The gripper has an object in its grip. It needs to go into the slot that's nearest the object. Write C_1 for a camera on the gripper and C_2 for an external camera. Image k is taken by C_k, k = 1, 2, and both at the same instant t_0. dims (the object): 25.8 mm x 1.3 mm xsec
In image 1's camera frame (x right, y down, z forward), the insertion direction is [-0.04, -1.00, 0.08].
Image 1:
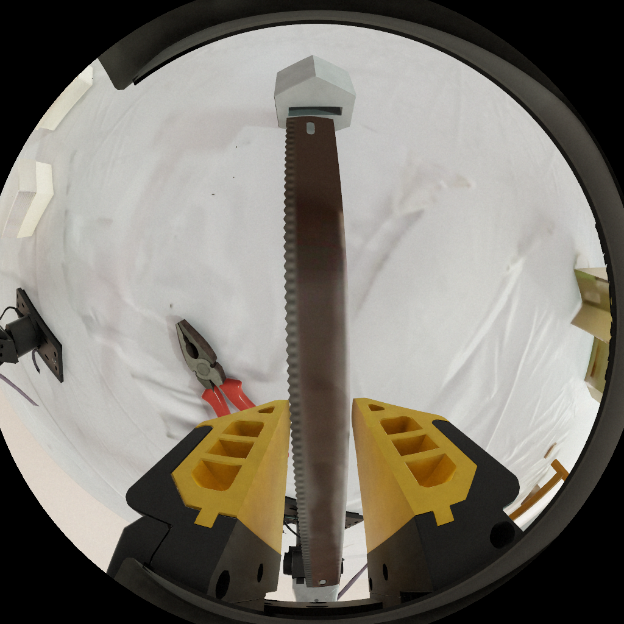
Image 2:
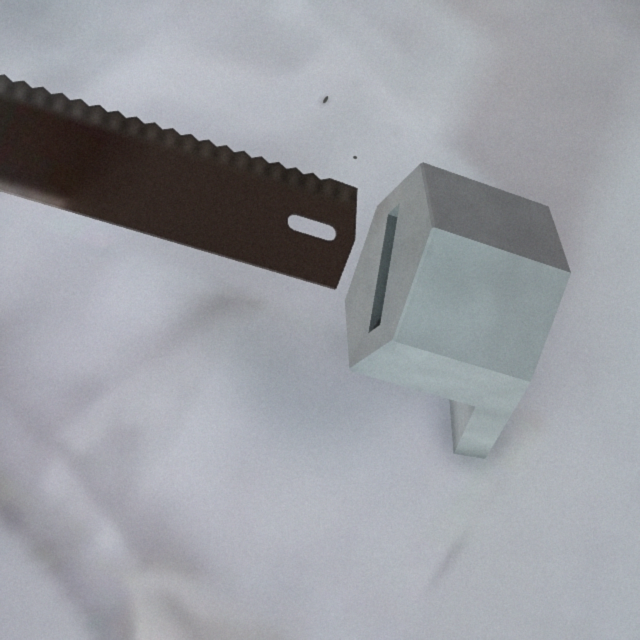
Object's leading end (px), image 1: x=310, y=116
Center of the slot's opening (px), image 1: x=315, y=110
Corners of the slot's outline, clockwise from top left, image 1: x=287, y=107, x=342, y=107, x=341, y=115, x=288, y=116
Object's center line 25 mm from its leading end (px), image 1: x=311, y=146
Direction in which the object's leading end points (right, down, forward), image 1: [-0.03, -1.00, 0.03]
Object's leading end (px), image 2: x=354, y=240
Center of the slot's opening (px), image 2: x=384, y=267
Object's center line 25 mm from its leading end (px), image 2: x=251, y=209
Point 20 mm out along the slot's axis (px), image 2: x=305, y=242
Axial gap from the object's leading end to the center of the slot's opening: 9.0 mm
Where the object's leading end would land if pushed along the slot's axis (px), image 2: x=389, y=252
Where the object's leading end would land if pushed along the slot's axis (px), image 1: x=309, y=108

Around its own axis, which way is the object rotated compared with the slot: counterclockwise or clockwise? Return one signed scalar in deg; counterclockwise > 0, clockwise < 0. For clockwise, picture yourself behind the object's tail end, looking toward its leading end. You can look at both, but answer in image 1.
-4

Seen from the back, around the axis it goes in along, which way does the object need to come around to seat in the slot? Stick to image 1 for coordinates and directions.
Counterclockwise

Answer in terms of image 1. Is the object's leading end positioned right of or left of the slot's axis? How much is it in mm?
3.1 mm left

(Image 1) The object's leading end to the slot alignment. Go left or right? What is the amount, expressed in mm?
3.1 mm right

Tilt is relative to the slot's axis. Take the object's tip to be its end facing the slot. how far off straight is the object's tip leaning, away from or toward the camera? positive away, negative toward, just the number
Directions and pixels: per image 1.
-3°

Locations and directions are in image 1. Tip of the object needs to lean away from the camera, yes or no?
Yes

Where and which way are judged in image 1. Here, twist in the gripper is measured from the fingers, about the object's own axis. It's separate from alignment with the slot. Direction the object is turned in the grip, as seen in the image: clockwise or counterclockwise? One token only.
clockwise

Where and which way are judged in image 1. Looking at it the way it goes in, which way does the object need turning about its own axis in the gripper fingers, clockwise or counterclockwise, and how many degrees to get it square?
5° counterclockwise

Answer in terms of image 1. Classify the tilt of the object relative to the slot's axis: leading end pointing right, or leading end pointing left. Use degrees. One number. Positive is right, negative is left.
1

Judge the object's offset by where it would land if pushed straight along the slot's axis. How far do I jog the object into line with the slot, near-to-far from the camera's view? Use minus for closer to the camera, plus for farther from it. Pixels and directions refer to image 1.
+2.2 mm

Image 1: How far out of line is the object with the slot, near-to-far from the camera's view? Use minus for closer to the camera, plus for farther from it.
-2.2 mm
